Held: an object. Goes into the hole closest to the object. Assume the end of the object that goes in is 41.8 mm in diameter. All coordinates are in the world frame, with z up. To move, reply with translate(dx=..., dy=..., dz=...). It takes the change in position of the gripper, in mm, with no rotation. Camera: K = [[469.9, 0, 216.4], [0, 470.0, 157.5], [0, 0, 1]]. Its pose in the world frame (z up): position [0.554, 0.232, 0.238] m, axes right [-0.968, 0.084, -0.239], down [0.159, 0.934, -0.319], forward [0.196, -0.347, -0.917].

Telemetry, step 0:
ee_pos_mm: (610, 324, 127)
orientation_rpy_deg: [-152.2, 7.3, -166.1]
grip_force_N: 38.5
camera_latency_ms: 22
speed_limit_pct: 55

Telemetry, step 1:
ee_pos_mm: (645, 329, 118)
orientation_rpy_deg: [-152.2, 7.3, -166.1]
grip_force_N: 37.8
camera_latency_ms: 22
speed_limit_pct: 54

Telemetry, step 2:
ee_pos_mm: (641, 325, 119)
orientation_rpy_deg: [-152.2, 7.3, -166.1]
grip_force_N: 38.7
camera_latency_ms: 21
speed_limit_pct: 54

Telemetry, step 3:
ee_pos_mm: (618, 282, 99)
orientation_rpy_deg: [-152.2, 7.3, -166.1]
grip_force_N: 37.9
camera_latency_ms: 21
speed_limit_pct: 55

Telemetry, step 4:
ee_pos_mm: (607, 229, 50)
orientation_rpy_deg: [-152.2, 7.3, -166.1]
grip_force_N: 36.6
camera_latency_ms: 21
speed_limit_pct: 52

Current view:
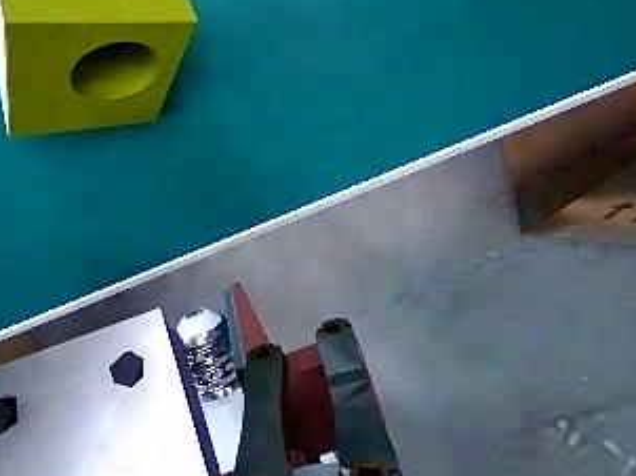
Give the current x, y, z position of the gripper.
(607, 229, 50)

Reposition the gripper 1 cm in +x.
translate(dx=10, dy=0, dz=0)
